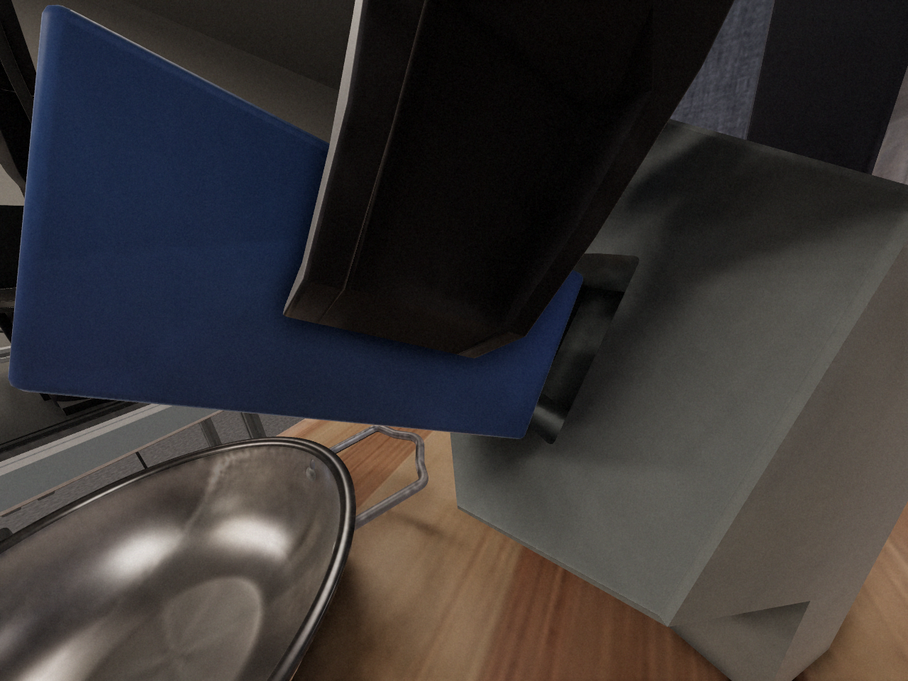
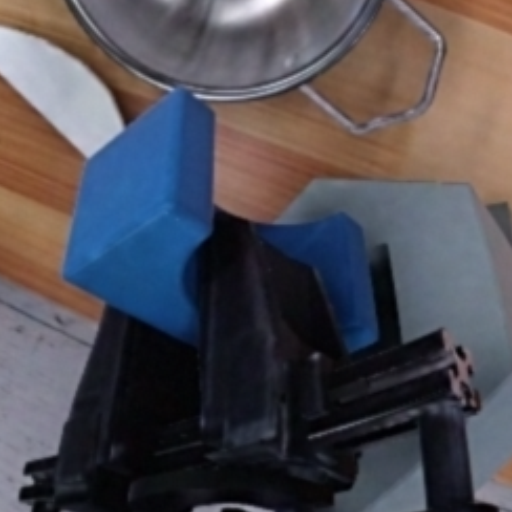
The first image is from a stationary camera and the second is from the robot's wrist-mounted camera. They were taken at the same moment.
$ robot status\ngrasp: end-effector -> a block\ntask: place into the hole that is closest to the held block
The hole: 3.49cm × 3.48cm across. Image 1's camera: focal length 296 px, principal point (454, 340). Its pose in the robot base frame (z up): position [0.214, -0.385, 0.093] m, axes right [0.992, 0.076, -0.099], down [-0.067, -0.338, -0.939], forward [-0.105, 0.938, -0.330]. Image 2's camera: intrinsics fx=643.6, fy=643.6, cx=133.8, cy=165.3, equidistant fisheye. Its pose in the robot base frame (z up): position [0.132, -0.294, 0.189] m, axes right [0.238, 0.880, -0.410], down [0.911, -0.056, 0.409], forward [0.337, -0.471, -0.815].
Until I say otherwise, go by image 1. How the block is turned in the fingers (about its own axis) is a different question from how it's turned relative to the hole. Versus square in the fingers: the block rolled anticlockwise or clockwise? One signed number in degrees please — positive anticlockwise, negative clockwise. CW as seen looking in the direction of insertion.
+0.9
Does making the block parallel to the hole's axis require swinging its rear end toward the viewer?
No
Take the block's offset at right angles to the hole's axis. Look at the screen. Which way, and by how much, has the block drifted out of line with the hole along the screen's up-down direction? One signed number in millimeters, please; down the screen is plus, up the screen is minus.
+3.9 mm
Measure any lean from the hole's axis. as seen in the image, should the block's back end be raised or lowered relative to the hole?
it should be raised.
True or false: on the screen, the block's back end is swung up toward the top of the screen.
False
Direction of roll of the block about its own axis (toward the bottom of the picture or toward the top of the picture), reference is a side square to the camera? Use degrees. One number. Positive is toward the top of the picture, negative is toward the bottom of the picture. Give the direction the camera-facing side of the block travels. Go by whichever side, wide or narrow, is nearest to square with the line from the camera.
-5.2
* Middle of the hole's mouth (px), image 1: (535, 329)
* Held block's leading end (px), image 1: (507, 339)
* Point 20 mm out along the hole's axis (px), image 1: (455, 298)
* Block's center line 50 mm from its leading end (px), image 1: (219, 252)
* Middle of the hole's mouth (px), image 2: (330, 330)
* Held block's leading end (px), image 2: (318, 307)
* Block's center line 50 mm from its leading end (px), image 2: (159, 202)
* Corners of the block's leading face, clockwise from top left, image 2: (265, 278), (364, 227), (383, 340), (269, 386)
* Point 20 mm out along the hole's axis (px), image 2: (284, 298)
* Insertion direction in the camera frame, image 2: [0.70, 0.51, 0.50]
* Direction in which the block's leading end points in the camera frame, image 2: [0.75, 0.51, 0.43]
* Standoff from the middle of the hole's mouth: 5.4 mm
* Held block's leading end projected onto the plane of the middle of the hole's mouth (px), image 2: (330, 315)
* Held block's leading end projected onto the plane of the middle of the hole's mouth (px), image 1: (527, 346)
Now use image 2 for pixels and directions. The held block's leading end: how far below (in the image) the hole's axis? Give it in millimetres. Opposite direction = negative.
-2.8
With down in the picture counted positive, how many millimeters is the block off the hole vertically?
-2.8 mm
